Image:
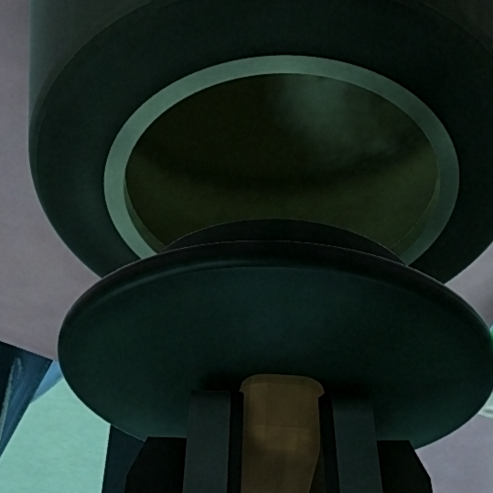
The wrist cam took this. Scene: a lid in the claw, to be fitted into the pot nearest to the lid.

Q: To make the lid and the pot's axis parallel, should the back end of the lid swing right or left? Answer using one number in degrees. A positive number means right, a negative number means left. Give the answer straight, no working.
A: +4
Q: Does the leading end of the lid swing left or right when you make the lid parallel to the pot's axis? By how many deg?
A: 4° left
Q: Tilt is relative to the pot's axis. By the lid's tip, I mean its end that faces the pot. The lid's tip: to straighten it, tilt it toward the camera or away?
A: Away, by 4°.
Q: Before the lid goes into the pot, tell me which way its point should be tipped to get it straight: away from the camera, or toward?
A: Away
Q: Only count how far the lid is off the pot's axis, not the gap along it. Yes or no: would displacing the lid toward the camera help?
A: No
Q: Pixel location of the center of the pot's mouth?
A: (282, 199)
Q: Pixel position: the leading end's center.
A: (280, 304)
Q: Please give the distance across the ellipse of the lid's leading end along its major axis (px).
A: 282
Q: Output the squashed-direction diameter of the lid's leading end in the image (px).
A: 154
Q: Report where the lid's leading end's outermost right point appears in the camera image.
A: (422, 308)
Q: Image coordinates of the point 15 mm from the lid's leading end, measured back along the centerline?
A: (276, 396)
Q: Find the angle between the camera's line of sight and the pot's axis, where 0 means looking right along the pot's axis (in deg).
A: 46
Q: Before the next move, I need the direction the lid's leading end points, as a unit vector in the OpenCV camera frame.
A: [0.04, -0.78, 0.62]
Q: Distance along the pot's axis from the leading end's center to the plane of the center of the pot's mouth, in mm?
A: 24.4 mm
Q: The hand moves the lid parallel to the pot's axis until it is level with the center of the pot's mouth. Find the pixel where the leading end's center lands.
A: (277, 188)
